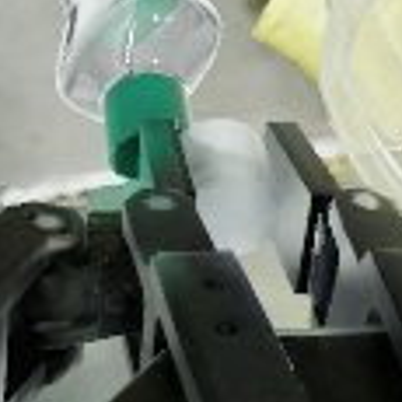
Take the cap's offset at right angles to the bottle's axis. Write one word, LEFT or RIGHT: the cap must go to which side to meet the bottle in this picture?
LEFT

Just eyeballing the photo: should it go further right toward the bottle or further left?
It should go further left.

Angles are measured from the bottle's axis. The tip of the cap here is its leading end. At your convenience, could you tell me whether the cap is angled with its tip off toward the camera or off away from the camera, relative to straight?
Away

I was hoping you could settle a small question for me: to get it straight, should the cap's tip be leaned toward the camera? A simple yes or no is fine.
Yes
